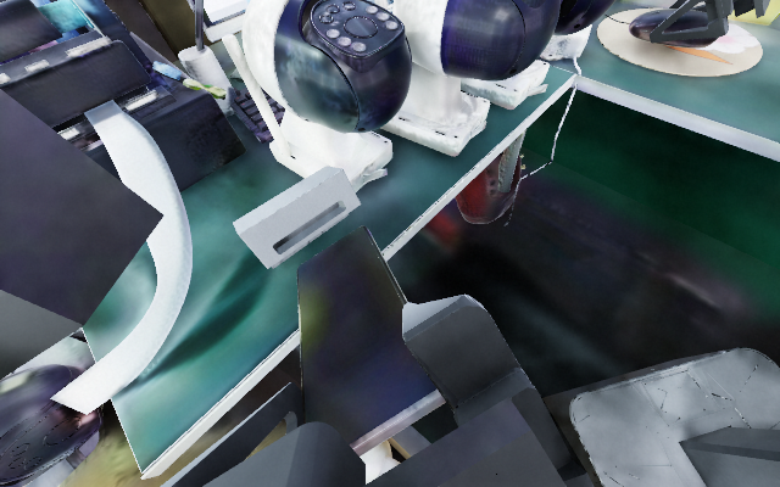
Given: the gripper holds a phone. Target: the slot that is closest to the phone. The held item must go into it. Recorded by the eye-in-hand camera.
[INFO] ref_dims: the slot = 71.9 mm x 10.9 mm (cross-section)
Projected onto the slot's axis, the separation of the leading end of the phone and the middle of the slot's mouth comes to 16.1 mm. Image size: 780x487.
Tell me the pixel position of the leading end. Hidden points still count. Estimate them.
(332, 248)
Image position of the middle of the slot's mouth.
(311, 226)
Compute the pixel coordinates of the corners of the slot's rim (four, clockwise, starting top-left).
(271, 245), (341, 199), (346, 209), (279, 255)
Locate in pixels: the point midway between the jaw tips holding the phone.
(355, 352)
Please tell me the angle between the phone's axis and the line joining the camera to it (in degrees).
30.9°
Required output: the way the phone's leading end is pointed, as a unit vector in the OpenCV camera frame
[-0.30, -0.48, 0.82]
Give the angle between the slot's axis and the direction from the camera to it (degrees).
23.2°
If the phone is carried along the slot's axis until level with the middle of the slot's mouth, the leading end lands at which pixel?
(326, 243)
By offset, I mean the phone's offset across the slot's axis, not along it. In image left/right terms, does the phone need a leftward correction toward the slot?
Yes
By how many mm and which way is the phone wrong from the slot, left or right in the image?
11.9 mm right
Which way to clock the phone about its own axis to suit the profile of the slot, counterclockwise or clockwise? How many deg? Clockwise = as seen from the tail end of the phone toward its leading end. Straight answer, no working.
clockwise, 6.2°
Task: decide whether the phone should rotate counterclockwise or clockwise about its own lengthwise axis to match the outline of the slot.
clockwise
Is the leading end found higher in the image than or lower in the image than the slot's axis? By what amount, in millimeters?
lower, 18.2 mm
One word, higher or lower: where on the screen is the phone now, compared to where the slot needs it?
lower
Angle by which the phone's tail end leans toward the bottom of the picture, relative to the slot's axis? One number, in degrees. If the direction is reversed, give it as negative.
9.8
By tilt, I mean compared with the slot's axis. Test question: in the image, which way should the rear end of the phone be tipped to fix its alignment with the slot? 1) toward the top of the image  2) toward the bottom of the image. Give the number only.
1
